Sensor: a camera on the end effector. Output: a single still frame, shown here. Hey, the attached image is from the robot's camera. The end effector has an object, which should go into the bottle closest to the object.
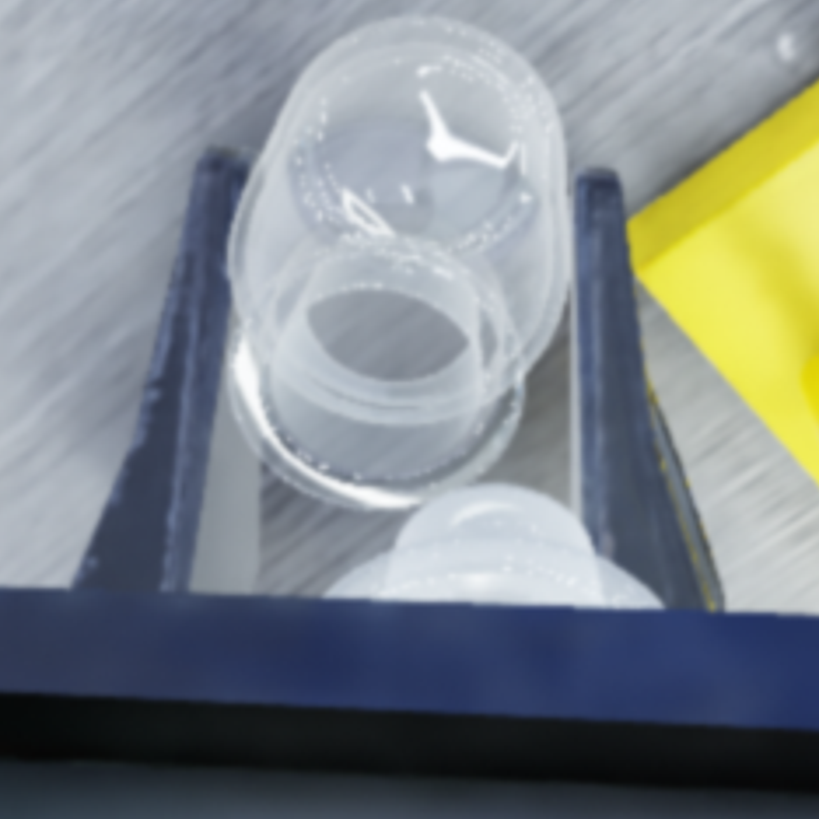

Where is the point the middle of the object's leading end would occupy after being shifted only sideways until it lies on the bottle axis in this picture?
(359, 463)
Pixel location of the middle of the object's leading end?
(494, 568)
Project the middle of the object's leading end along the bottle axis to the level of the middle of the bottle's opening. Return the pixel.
(497, 486)
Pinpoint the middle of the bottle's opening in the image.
(375, 387)
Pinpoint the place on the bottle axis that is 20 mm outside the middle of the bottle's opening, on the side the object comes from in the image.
(355, 486)
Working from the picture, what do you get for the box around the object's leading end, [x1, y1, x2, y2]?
[390, 482, 596, 649]
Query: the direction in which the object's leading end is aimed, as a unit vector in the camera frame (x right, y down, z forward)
[-0.01, -0.41, 0.91]
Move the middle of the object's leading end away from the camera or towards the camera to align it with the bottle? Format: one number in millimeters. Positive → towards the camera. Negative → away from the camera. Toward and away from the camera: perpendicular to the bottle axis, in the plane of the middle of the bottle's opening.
+11.0
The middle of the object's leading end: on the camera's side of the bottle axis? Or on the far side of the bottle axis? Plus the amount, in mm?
Far side, 11.0 mm
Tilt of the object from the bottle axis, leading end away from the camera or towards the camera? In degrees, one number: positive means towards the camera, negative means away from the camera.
+3
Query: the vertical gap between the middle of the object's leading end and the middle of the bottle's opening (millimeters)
15.7 mm
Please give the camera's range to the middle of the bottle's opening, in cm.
16.7 cm
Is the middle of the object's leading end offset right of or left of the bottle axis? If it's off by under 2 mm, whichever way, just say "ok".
Right
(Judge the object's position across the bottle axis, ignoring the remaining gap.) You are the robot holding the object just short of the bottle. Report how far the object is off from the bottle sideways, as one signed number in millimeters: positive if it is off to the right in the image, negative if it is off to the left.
+14.9 mm
